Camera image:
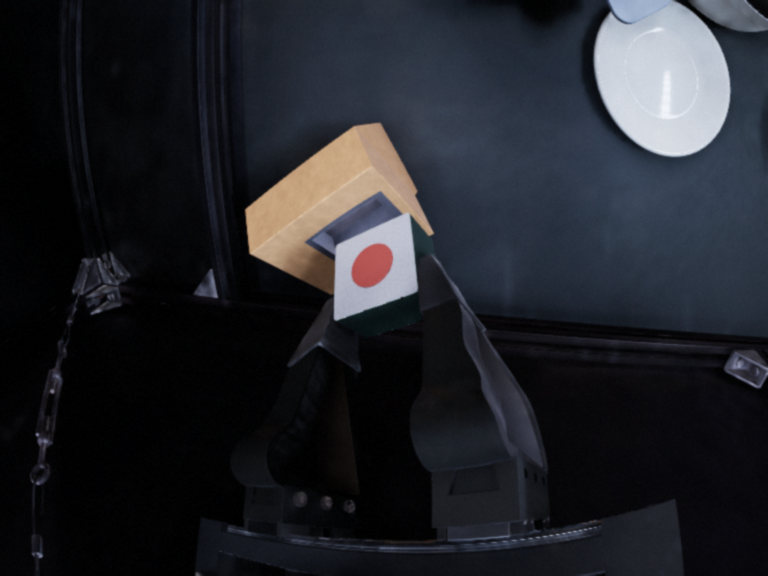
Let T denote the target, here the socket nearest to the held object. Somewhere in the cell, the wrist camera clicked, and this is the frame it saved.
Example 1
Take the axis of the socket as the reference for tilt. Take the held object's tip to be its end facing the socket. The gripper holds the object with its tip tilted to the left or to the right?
The tip is tilted to the right.
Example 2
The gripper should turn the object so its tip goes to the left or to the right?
So the tip goes to the left.
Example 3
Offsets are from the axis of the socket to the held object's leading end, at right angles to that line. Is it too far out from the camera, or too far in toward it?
Too far in toward the camera, 9.3 mm.
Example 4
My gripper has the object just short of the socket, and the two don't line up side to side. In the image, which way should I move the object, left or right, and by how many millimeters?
Left, 10.0 mm
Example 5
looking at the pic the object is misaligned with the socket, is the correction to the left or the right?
to the left
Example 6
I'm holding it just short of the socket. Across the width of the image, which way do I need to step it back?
To the left.
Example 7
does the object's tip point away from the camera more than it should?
yes
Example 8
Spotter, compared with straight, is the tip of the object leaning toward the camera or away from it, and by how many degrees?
Away from the camera, 4°
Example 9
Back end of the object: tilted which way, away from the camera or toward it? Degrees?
Toward the camera, 4°
